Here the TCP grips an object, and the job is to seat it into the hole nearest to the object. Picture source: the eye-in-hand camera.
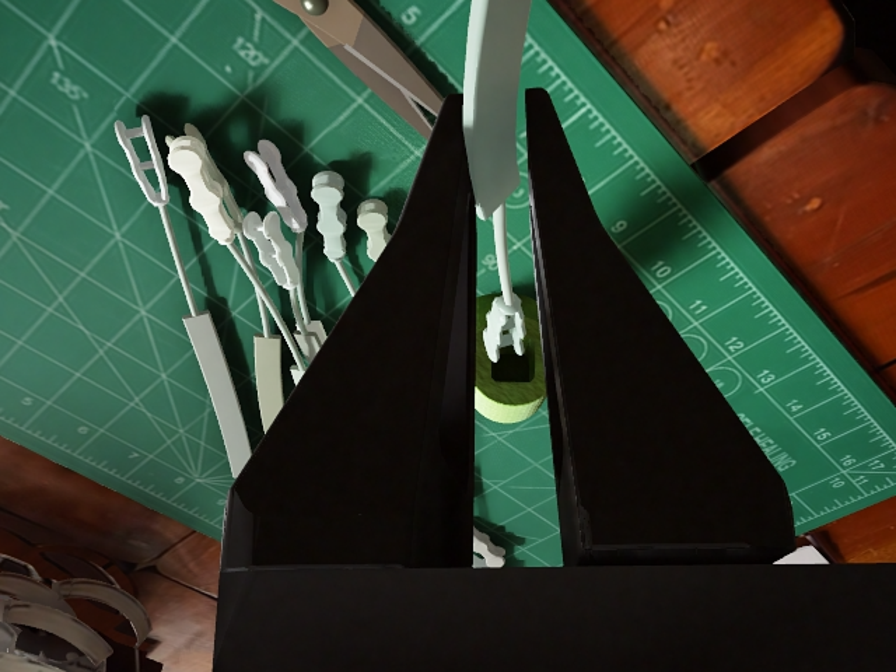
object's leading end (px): (502, 346)
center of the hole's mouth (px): (513, 359)
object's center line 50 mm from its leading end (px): (522, 269)
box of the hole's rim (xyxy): [491, 337, 535, 382]
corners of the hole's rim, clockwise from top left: (491, 337), (535, 338), (535, 382), (491, 381)
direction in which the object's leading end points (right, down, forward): [-0.03, 0.37, 0.93]
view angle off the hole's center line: 13°
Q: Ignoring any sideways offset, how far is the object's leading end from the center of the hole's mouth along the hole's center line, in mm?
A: Unclear when looking along the axis: about 0 to 15 mm. A look from the side would settle it.
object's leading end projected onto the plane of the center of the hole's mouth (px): (501, 354)
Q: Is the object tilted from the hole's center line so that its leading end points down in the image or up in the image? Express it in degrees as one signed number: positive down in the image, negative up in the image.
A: 8
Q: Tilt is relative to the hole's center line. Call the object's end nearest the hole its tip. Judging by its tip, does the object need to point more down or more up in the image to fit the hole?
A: up
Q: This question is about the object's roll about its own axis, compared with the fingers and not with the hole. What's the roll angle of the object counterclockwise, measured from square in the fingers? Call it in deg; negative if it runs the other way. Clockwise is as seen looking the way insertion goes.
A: 16
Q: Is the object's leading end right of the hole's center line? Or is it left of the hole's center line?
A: left
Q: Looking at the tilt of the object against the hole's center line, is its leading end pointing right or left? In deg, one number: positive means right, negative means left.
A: -3
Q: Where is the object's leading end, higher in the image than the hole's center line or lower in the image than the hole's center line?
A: higher
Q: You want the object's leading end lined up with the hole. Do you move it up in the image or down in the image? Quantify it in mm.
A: down, 1.7 mm
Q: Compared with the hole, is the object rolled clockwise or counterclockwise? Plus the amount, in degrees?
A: counterclockwise, 17°
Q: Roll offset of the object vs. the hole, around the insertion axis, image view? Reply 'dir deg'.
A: ccw 17
